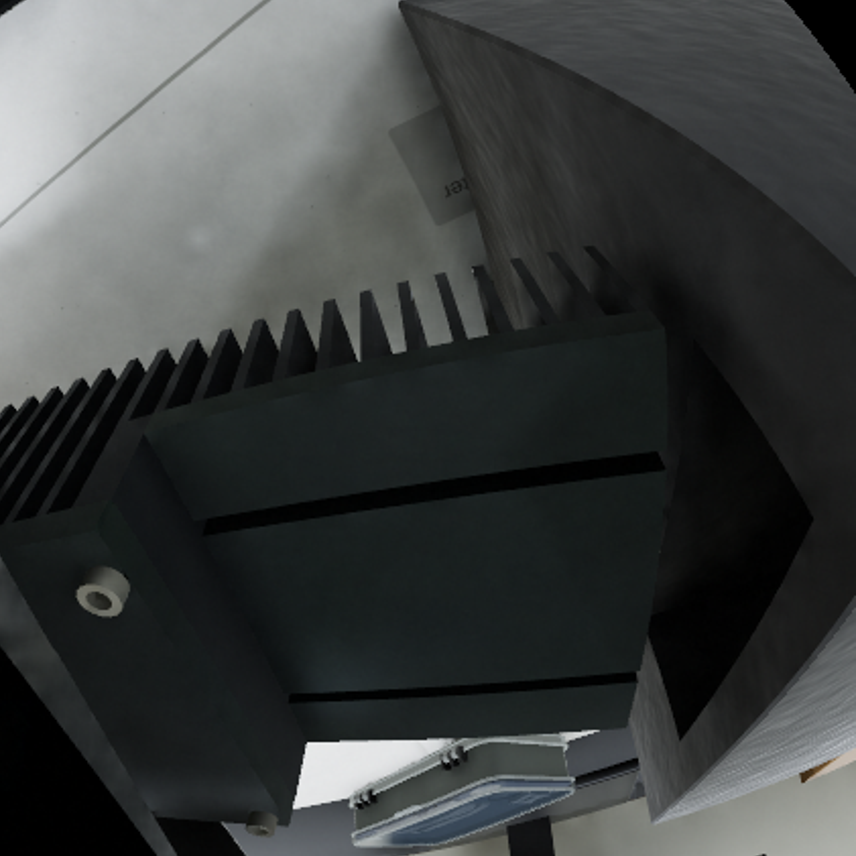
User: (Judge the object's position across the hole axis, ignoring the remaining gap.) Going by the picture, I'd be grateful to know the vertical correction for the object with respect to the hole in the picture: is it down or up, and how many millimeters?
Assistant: Down, 10 mm

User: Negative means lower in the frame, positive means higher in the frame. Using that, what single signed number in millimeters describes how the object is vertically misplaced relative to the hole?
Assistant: +10 mm

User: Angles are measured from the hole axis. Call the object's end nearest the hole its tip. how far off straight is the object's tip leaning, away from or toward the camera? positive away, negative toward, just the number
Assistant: -5°

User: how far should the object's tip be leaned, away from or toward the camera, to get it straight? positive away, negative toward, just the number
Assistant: +5°

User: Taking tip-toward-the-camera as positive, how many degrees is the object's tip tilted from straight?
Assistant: 5 degrees

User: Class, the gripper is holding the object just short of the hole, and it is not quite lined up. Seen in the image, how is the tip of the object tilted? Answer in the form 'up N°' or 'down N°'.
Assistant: down 10°

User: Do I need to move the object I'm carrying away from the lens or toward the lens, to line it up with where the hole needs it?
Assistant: I need to move it away from the lens.
